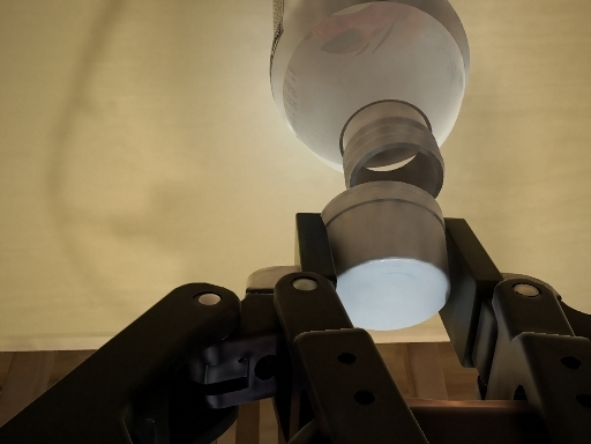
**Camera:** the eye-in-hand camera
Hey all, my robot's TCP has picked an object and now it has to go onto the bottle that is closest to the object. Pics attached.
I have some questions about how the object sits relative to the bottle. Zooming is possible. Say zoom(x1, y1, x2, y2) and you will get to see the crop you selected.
zoom(270, 110, 530, 370)
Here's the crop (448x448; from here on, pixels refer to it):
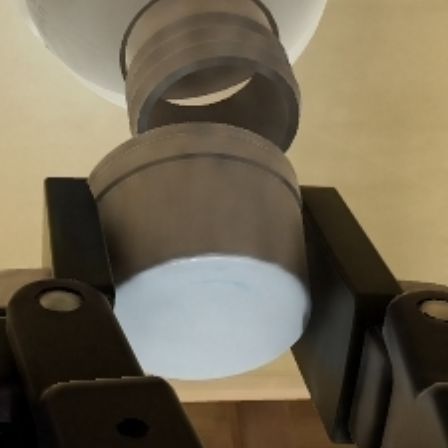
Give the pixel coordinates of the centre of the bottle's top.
(217,125)
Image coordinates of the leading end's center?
(188,199)
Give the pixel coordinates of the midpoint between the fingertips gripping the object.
(182,240)
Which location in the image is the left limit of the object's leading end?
(83,218)
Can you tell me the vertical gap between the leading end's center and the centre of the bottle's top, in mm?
8.5 mm
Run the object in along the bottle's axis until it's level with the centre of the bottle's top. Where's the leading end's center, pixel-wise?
(182,165)
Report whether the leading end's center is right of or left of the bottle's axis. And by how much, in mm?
Left, 6.7 mm
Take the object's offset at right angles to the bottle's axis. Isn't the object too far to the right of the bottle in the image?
No
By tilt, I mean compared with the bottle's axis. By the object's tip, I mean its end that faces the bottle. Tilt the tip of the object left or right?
Left
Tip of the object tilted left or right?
Right
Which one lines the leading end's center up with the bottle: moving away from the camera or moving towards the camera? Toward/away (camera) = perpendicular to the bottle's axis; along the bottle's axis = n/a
Towards
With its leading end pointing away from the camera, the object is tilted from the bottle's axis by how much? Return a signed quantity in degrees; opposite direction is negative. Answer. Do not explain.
-7
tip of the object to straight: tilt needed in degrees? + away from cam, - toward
+7°
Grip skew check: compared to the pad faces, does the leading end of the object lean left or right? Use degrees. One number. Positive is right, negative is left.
0
